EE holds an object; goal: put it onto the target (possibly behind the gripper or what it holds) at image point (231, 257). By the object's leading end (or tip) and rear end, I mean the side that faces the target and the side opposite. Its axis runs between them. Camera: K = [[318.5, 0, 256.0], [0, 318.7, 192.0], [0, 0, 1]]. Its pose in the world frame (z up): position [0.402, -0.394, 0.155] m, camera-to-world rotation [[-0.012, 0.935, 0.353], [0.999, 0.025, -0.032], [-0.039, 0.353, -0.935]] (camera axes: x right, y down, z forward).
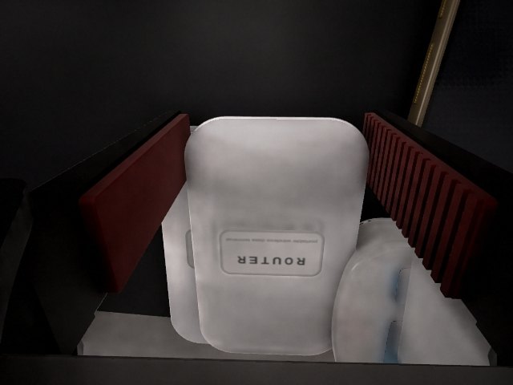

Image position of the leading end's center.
(272, 255)
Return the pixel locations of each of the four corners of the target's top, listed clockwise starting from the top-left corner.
(157, 143), (301, 146), (289, 347), (177, 342)
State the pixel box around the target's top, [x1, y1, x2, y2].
[157, 143, 301, 347]
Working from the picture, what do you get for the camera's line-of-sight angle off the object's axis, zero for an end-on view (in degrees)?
36 degrees
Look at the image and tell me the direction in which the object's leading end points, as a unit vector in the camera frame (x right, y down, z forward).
[0.04, -0.41, 0.91]
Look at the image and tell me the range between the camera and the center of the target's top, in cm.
14.8 cm
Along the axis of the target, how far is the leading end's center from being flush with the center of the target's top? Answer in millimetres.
14 mm
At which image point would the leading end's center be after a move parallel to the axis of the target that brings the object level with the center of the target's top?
(272, 237)
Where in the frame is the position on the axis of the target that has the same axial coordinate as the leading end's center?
(227, 276)
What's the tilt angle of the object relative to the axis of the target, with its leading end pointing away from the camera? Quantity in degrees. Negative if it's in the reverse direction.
-4
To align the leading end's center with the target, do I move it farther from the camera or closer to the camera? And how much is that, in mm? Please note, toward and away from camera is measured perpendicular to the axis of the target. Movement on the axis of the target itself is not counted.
farther, 12 mm
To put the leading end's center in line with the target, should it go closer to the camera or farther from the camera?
farther
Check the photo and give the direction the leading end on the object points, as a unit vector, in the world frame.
[-0.06, 0.00, -1.00]
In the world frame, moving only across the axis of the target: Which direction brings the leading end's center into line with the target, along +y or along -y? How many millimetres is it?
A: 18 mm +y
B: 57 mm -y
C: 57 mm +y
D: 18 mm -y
D
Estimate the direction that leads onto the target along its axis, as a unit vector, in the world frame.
[0.00, 0.00, -1.00]
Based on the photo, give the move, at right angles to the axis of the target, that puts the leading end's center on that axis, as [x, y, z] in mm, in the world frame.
[10.9, -18.4, 0.0]
